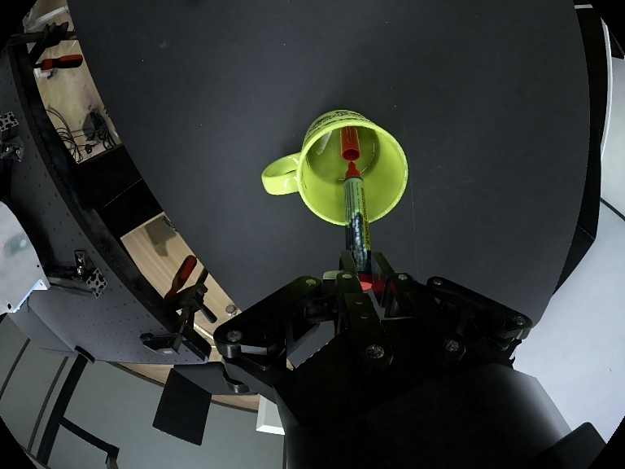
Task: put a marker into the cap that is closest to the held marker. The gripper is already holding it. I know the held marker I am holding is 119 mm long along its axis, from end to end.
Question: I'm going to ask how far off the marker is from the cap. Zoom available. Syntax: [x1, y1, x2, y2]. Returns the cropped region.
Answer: [300, 100, 400, 200]
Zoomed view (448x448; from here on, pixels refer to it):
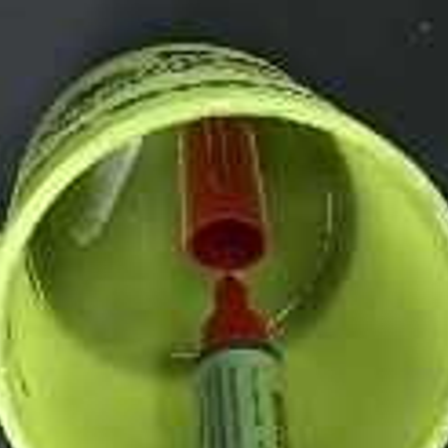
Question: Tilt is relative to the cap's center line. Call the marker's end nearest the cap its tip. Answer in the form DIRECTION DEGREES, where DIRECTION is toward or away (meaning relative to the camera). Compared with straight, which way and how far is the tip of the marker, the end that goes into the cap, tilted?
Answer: away 6
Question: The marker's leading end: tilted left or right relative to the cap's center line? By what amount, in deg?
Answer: Left, 1 degree
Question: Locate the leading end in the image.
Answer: (228, 273)
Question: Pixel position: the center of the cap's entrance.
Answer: (226, 244)
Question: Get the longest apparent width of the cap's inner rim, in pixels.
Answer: 72 px
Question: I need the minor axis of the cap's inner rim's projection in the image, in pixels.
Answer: 48 px
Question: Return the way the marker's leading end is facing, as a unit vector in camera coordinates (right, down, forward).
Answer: [0.04, -0.85, 0.52]
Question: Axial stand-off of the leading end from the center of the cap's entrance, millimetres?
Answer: 6.8 mm
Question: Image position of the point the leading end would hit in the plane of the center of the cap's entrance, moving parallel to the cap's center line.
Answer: (226, 249)
